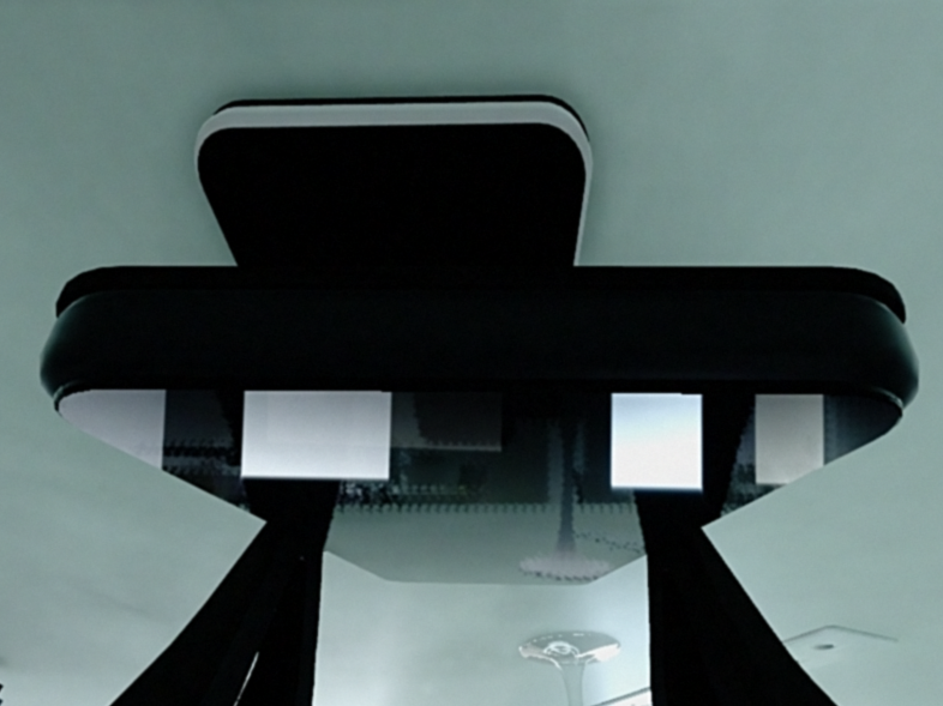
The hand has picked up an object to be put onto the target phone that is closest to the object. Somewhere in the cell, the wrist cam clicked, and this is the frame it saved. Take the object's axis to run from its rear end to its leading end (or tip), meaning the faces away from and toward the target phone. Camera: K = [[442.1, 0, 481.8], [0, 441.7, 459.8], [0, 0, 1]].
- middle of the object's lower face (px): (483, 507)
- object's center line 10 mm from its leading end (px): (483, 548)
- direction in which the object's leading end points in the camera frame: [0.02, -0.93, 0.36]
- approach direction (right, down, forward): [0.02, -0.77, 0.64]
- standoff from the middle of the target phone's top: 26 mm
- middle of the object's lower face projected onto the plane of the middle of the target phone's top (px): (485, 429)
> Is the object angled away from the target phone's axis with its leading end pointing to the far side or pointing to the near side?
near side
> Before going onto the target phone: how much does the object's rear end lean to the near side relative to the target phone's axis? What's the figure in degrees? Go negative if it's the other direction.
-19
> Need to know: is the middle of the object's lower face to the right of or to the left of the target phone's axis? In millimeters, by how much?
right, 15 mm
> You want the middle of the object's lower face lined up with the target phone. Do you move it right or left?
left
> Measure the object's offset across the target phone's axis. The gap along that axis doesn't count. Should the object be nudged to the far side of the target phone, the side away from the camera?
Yes
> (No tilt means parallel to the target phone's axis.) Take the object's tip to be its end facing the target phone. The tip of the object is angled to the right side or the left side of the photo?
It is angled to the left side.
